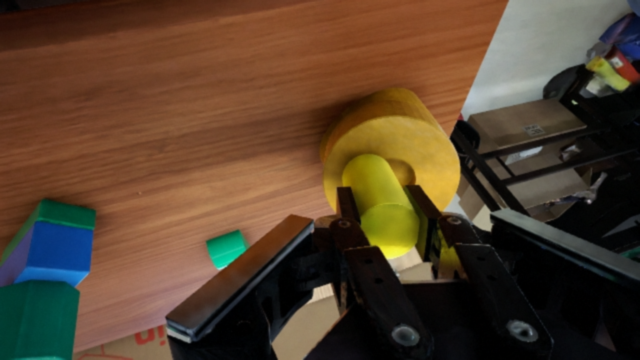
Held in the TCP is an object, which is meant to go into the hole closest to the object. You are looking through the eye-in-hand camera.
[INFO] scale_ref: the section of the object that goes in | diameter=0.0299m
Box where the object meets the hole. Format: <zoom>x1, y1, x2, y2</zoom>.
<zoom>290, 100, 480, 290</zoom>
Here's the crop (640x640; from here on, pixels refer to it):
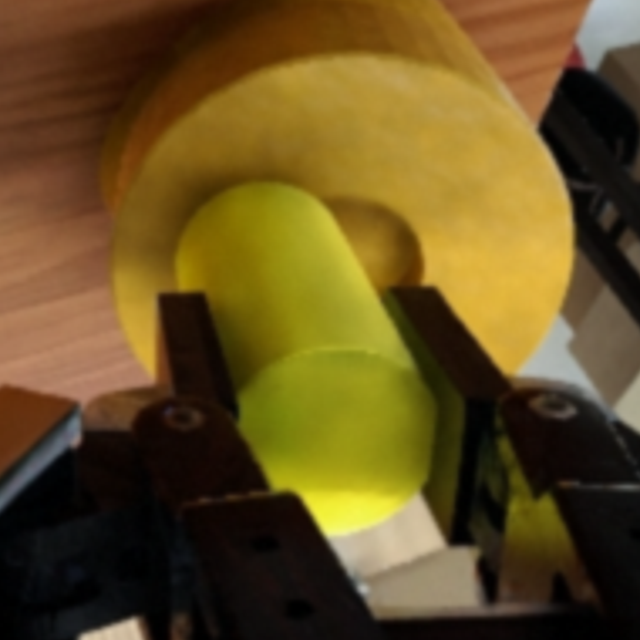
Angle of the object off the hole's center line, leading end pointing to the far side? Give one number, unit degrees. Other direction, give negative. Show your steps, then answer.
If it were straight, the object would be seen about 29° from end-on
It's seen about 27° from end-on
Its tail end leans 29 - 27 = 2° to the near side, so its leading end points to the far side
So: 2
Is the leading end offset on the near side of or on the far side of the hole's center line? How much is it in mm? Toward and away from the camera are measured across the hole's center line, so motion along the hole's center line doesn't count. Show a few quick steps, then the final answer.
Leading end at (259, 258), hole at (336, 273)
Gap along the axis ≈ 2.7 mm
Pushed straight in, it lands at (258, 251)
Its miss has a component of 34.1 px to the near side
Scale that way ≈ 4.79 px/mm
Offset = 34.1 / 4.79 = 7.1 mm
So: near side, 7.1 mm
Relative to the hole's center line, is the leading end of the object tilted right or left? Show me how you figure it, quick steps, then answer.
Leading end at (259, 258)
50 mm back along its center line: (311, 411)
If it were straight, that would be at (278, 431)
The difference has a component of 36.5 px right
At about 7.24 px/mm, that's 36.5 / 7.24 = 5.0 mm
Its tail end leans asin(5.0 / 50) = 6° that way, so its leading end points left
So: left
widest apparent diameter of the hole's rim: 174 px
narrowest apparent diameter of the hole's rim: 147 px
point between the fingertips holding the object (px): (290, 347)
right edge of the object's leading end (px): (342, 241)
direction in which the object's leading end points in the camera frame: [-0.02, -0.43, 0.90]
